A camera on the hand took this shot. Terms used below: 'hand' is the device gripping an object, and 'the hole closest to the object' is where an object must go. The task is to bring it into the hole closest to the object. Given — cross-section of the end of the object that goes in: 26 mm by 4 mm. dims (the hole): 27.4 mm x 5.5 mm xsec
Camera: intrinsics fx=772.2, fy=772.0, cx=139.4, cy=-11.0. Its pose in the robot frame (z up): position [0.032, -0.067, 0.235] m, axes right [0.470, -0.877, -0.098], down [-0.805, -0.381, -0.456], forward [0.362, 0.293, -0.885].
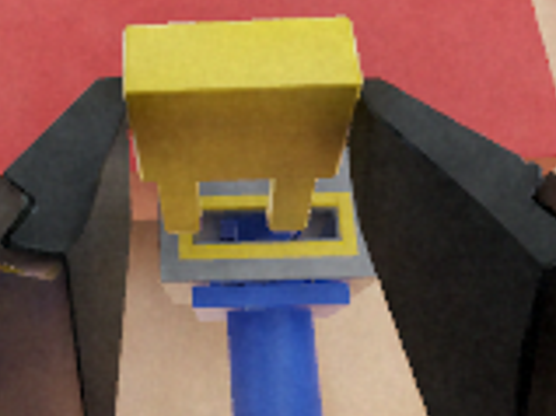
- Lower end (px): [234, 228]
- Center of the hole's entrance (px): [265, 225]
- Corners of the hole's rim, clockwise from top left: [192, 210], [337, 206], [342, 241], [193, 245]
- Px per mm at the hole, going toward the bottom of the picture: 5.3
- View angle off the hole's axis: 11°
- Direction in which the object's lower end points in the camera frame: [0.09, 0.61, 0.78]
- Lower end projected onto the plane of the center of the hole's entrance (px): [234, 232]
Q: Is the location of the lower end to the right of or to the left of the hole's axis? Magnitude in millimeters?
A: Left, 6.2 mm
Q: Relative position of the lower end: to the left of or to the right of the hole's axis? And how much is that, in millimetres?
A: Left, 6.2 mm
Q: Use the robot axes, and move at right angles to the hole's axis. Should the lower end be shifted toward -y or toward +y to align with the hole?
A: -y
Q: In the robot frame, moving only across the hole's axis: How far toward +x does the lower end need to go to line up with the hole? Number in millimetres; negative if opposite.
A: +4.1
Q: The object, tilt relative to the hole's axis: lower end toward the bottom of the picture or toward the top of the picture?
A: Down
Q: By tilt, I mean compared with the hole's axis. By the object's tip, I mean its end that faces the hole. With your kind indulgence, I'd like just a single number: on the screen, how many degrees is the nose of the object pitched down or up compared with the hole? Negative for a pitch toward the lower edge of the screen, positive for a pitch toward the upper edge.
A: -11°
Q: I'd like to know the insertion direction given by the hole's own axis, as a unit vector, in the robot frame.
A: [0.00, 0.00, -1.00]
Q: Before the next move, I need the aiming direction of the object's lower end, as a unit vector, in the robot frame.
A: [-0.17, -0.08, -0.98]
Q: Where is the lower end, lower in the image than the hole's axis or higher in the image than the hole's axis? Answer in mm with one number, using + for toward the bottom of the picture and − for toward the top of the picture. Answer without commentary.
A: +1.3
